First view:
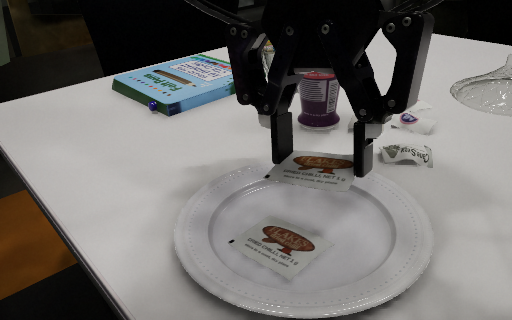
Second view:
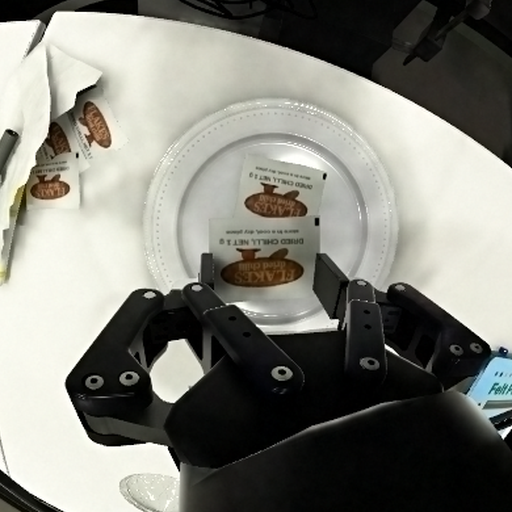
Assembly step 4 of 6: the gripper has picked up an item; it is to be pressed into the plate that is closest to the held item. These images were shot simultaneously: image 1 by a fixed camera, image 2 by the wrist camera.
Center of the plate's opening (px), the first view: (300, 217)
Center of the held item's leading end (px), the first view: (317, 169)
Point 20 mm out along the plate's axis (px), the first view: (299, 195)
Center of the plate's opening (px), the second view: (276, 234)
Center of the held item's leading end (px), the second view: (265, 259)
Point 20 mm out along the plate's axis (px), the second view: (279, 239)
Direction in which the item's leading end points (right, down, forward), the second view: [-0.01, -0.05, 1.00]
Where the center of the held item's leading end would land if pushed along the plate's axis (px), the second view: (261, 245)
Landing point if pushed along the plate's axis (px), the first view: (316, 215)
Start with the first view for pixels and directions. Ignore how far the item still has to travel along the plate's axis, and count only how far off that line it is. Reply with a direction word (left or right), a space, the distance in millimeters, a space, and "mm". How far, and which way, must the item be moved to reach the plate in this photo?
left 12.4 mm
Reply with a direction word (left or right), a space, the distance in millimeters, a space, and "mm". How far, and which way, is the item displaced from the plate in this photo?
right 12.4 mm
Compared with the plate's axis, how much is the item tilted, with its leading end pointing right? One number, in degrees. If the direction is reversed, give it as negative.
+8
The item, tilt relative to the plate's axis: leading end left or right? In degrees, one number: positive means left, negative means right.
-8
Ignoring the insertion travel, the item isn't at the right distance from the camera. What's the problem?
It's too far from the camera.
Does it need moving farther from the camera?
No.
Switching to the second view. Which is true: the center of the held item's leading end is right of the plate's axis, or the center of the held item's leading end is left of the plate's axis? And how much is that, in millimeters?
Left, 10.0 mm
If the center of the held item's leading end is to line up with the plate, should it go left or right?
Right
